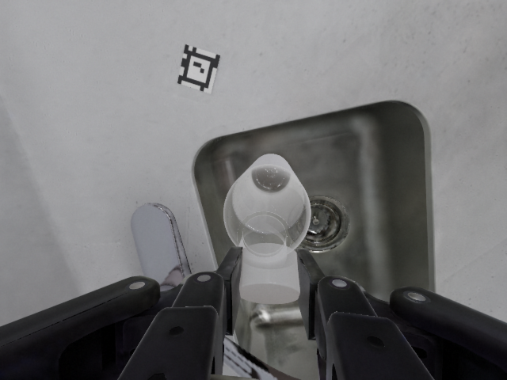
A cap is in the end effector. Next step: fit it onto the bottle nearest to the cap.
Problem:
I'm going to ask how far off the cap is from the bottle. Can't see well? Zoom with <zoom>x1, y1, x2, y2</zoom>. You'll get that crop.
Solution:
<zoom>200, 200, 340, 340</zoom>
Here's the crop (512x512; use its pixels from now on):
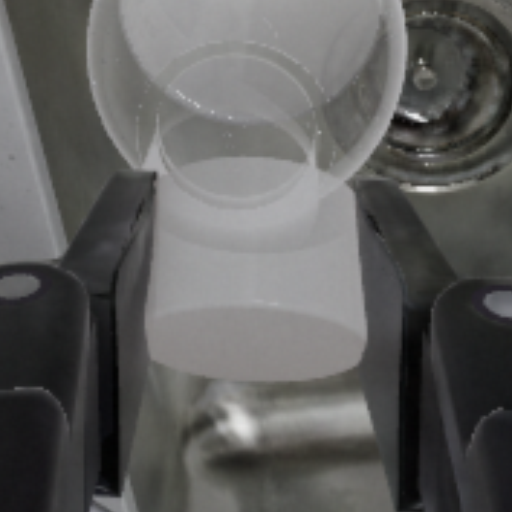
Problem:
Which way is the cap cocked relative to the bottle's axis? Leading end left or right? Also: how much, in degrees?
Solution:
Left, 3 degrees
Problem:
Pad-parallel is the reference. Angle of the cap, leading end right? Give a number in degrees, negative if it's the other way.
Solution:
0
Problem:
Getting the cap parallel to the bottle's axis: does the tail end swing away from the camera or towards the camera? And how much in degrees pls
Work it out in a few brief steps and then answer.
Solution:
If it were straight, the cap would be seen about 31° from end-on
It's seen about 65° from end-on
Its tail end leans 65 - 31 = 34° away from the camera, so its leading end points towards the camera
Final answer: Towards, 34 degrees
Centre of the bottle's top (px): (234, 139)
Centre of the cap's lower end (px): (251, 210)
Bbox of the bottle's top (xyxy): [135, 43, 336, 230]
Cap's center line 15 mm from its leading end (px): (249, 325)
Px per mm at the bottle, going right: 6.1
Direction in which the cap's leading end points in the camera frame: [0.06, -0.73, 0.68]
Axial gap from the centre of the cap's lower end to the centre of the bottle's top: 21.0 mm
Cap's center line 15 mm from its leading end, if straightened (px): (248, 278)
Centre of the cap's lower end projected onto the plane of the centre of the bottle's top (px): (254, 141)
